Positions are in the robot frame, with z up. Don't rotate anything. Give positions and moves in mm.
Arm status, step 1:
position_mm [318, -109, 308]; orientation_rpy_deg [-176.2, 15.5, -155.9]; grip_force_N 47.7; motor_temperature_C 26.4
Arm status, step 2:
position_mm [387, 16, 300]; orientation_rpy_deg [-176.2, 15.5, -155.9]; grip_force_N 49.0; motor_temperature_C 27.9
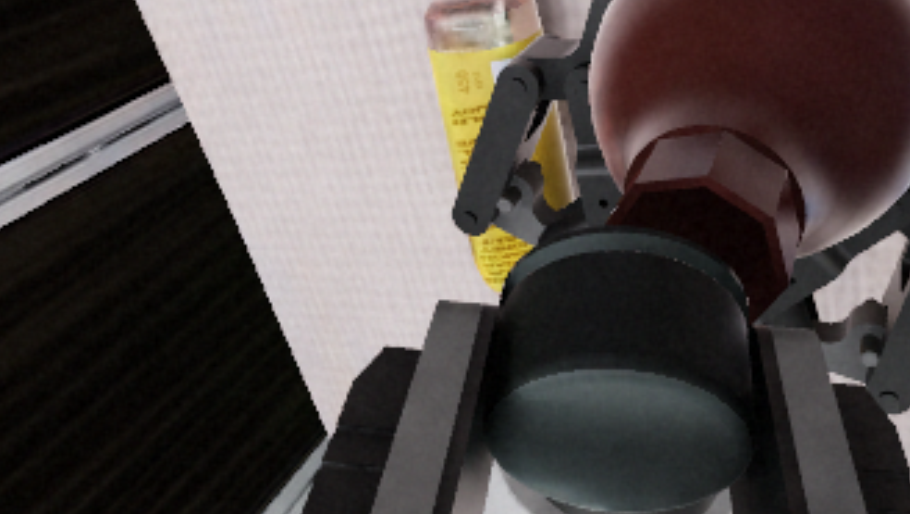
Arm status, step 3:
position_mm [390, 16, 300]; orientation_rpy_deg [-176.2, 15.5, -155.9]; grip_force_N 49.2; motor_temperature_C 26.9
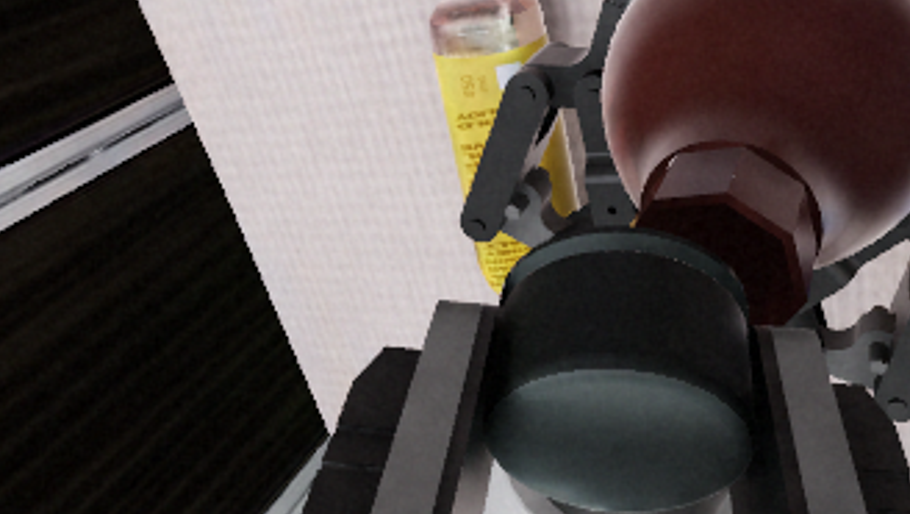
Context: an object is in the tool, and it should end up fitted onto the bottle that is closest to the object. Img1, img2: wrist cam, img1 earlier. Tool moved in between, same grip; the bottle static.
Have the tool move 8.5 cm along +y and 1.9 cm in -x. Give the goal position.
[371, 101, 300]
